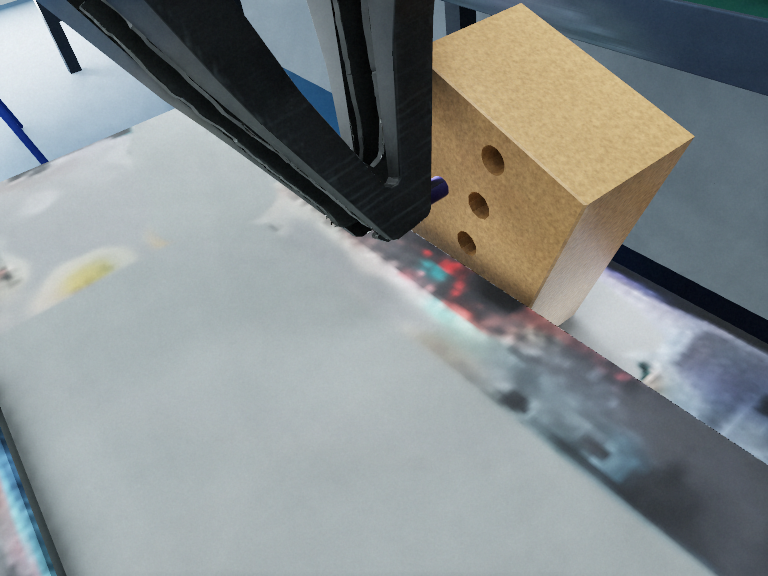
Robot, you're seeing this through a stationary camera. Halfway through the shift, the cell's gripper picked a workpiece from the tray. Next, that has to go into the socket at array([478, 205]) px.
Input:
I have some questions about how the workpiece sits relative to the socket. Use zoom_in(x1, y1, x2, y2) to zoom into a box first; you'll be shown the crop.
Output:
zoom_in(380, 100, 530, 250)
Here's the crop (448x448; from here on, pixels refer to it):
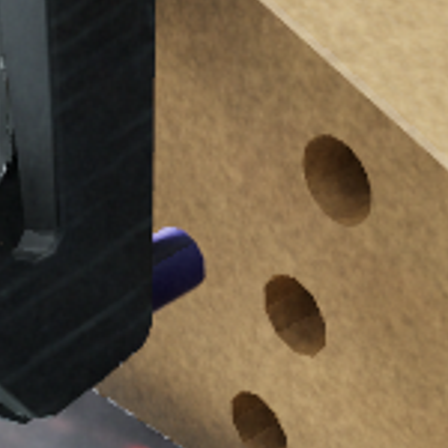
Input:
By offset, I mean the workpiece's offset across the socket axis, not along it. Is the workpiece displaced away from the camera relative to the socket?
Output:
No
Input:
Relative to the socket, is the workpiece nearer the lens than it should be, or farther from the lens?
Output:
Nearer
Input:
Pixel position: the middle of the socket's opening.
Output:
[294, 315]
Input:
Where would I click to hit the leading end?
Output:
[187, 254]
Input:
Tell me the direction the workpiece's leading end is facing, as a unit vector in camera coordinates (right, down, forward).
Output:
[0.79, -0.50, 0.35]
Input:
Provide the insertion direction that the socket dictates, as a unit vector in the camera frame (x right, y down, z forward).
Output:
[0.80, -0.48, 0.37]
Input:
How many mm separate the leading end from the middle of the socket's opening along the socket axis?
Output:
6.8 mm
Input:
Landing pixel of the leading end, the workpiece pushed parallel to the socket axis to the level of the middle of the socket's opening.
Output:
[257, 216]
